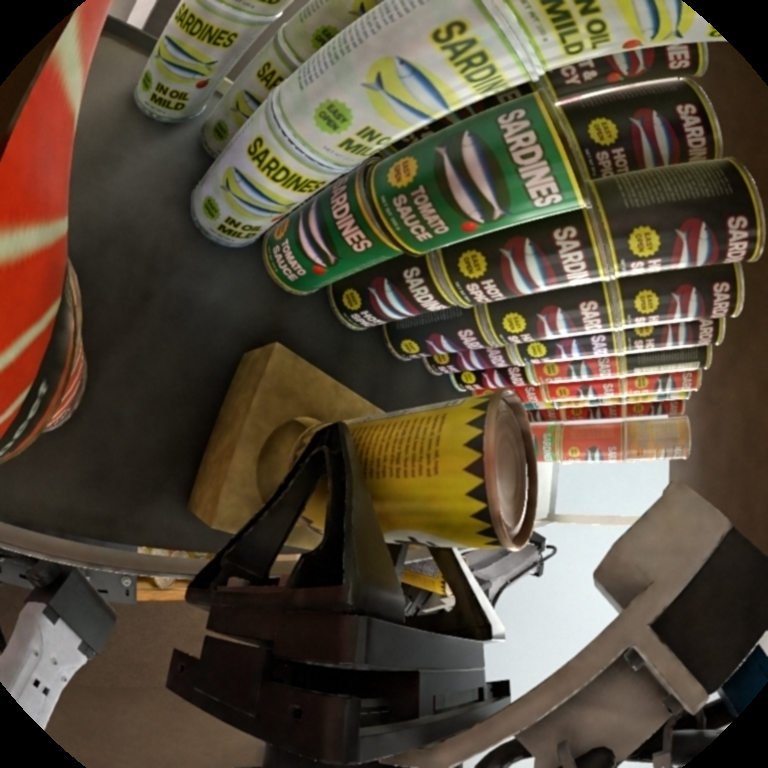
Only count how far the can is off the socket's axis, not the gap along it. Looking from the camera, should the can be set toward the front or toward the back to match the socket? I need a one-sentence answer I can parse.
It should be set toward the front.
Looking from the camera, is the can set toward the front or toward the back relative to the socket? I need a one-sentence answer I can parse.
It is set toward the back.
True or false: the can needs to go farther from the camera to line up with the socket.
False
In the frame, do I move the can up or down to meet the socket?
up
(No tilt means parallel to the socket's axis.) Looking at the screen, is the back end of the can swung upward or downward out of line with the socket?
upward
